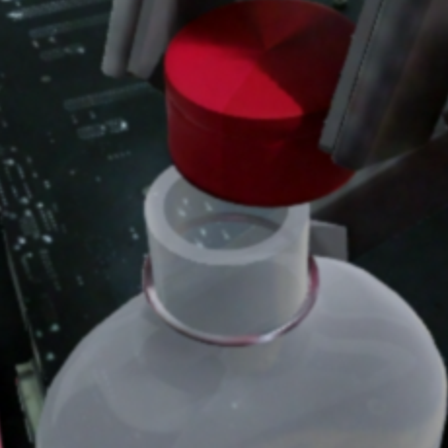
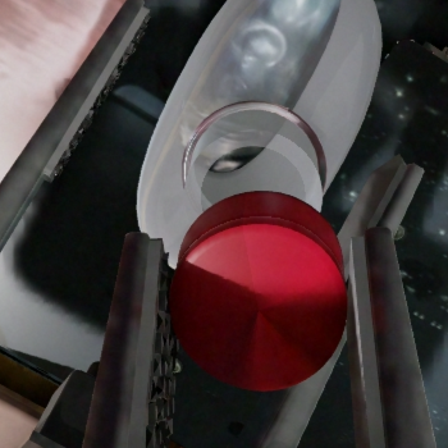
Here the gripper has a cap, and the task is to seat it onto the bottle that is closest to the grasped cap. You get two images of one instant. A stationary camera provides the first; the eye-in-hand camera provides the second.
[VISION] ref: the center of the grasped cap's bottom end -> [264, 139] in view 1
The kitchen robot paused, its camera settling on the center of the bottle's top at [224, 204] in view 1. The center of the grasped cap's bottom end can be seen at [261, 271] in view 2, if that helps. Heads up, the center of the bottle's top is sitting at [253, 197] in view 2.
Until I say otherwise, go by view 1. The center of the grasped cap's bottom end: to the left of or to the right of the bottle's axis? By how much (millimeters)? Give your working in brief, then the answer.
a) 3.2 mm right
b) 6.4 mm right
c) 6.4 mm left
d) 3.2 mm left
Leading end at [264, 139], bottle at [224, 204]
Gap along the axis ≈ 3.3 mm
Pushed straight on, it lands at [264, 154]
Its miss has a component of 41.3 px right
Scale that way ≈ 6.5 px/mm
Offset = 41.3 / 6.5 = 6.4 mm
=> b
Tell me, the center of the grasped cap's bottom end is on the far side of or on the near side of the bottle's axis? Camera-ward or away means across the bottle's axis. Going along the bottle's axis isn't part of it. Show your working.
View 1: leading end at [264, 139], bottle at [224, 204]
View 2: leading end at [261, 271], bottle at [253, 197]
Let g be the gap along the axis, d the offset away from view 1's camera, and s the offset to the right in view 1
s ≈ 6.4 mm
In view 1 it looks 10.3 mm out along the axis: 0.7 g + 0.72 d - 0.02 s = 10.3
In view 2 it looks 2.1 mm across the axis (right is positive): 0.62 d - 0.79 s = 2.1
Solving: g = 3.0 mm, d = 11.5 mm
=> Far side
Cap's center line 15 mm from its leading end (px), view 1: [265, 66]
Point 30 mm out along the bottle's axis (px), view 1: [216, 51]
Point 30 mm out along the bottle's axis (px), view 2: [250, 254]
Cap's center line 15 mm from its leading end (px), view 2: [259, 303]
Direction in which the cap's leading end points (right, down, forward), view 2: [0.06, -0.27, 0.96]
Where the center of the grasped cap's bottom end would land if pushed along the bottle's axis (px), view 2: [261, 264]
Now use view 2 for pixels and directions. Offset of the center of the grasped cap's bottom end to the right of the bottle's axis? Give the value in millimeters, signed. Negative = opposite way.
1.8
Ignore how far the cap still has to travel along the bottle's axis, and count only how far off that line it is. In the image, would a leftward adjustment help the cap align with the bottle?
Yes
